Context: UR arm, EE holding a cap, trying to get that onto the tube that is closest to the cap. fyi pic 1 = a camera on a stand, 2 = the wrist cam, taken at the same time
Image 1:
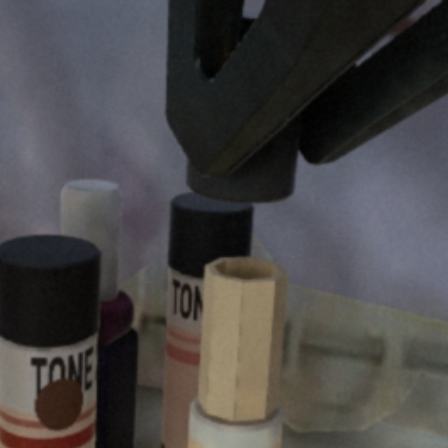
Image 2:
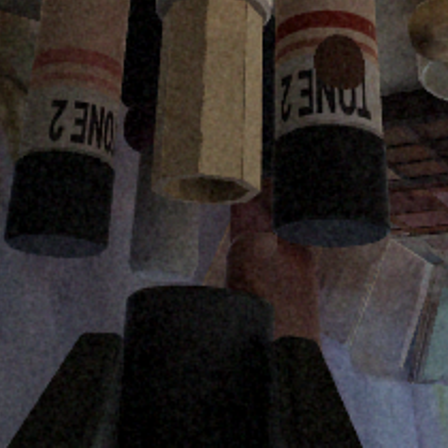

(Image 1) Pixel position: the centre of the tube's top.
[246, 268]
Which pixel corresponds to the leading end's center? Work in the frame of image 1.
[239, 190]
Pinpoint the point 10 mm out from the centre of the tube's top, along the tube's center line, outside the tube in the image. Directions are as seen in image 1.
[250, 212]
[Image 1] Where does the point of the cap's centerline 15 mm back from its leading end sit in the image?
[247, 102]
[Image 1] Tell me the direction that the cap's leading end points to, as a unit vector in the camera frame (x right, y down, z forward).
[-0.09, 0.95, 0.29]
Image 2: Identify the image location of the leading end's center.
[200, 299]
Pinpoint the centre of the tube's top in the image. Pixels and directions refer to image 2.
[205, 190]
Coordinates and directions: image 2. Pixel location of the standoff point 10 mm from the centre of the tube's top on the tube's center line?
[202, 269]
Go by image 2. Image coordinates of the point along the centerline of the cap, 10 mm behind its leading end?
[195, 385]
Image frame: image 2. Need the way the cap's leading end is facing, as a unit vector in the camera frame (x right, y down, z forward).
[0.06, -0.87, 0.48]
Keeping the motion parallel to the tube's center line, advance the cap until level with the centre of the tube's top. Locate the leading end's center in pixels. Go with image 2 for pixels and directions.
[204, 198]
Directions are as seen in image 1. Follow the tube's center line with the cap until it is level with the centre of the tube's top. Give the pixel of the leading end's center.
[235, 262]
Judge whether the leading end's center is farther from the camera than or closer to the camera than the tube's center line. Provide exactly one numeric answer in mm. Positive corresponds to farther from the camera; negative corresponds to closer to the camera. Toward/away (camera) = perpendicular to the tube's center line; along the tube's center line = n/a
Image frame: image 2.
4
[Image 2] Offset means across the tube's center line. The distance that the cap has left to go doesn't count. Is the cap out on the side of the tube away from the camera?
Yes
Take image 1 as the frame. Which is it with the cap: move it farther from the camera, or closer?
Move it closer to the camera, 3 mm.
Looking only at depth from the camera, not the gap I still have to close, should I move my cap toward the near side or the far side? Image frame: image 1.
Toward the near side.
